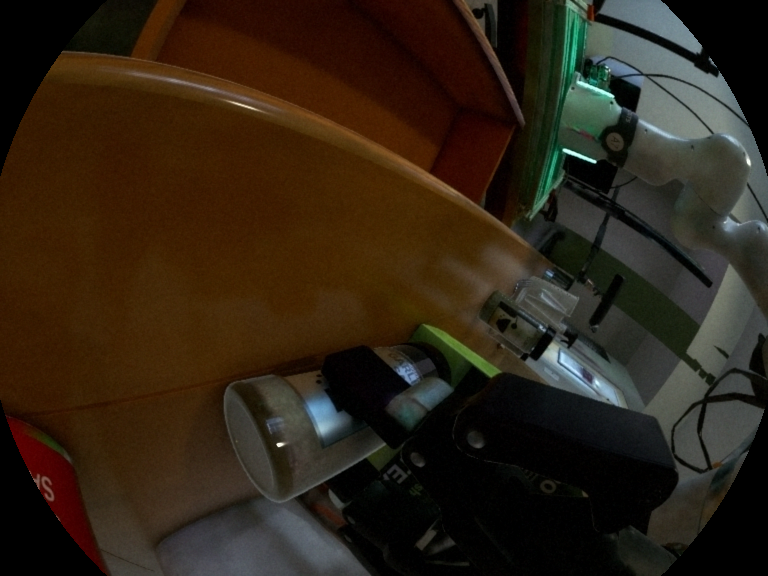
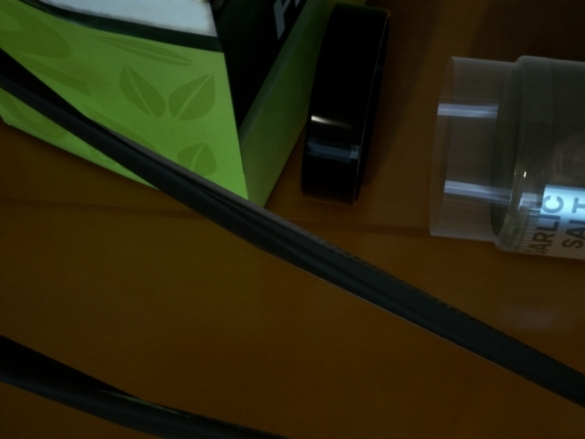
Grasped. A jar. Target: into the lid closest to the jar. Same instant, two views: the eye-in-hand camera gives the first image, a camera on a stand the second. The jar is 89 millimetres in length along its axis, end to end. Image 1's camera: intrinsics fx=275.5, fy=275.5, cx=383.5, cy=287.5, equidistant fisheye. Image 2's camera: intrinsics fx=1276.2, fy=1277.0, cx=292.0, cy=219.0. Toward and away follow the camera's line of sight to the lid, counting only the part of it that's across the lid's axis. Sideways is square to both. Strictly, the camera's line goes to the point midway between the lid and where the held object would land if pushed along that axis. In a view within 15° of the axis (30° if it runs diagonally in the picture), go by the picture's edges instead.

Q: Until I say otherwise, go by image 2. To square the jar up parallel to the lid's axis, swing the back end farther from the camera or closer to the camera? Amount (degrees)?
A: Closer, 5 degrees
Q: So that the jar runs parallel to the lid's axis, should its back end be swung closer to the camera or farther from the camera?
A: Closer
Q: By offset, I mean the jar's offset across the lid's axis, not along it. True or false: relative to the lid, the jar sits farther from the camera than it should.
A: False
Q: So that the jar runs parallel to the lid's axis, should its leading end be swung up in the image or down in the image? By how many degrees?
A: Up, 4 degrees
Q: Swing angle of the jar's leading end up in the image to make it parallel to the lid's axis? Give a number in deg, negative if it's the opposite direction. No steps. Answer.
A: 4
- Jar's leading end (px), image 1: x=407, y=381
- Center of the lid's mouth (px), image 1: x=409, y=379
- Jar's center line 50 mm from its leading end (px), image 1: x=335, y=413
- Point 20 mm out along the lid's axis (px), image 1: x=391, y=388
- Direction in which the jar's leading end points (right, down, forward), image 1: [0.63, -0.02, 0.77]
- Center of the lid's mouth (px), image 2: x=372, y=109
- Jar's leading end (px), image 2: x=441, y=146
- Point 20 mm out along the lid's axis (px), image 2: x=460, y=125
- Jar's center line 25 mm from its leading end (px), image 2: x=554, y=157
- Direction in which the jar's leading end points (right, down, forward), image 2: [-0.99, -0.10, 0.02]
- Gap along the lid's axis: 16.6 mm
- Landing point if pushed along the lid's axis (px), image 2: x=366, y=133
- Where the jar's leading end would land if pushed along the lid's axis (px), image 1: x=421, y=374
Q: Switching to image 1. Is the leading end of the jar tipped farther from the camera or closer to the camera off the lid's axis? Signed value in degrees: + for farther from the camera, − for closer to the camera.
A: -6
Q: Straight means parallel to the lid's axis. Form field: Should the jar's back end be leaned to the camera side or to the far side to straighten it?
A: The back end should be leaned 6° to the camera side.
